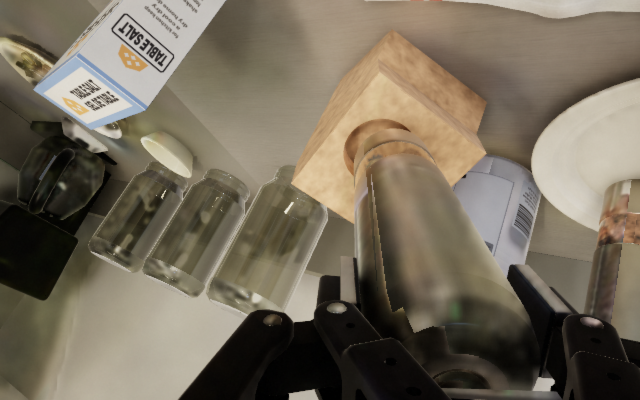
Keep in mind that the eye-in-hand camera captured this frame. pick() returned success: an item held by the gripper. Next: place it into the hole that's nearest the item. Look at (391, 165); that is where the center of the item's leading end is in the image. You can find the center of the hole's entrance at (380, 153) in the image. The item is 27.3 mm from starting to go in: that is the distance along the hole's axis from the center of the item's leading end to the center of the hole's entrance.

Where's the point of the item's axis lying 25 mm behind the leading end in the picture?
(394, 176)
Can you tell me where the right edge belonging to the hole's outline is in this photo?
(418, 150)
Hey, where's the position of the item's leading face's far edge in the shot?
(394, 200)
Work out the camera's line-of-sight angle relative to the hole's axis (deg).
26
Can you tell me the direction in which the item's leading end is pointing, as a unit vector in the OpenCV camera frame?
[0.07, -0.37, 0.93]
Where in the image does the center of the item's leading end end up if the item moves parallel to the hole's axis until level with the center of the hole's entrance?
(389, 149)
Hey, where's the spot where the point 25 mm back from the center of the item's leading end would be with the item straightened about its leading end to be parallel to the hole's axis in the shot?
(393, 182)
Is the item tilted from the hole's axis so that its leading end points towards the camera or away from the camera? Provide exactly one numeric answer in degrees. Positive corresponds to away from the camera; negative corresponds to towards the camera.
10
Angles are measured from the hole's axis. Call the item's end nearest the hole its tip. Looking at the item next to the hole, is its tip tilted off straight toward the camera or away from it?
Its tip is tilted off away from the camera.
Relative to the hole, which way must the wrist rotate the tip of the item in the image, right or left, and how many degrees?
Right, 3 degrees
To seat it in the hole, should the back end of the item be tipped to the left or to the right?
left
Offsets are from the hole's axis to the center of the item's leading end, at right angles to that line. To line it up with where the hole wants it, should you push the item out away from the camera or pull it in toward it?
Push out
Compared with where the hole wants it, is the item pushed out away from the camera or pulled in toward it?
Pulled in
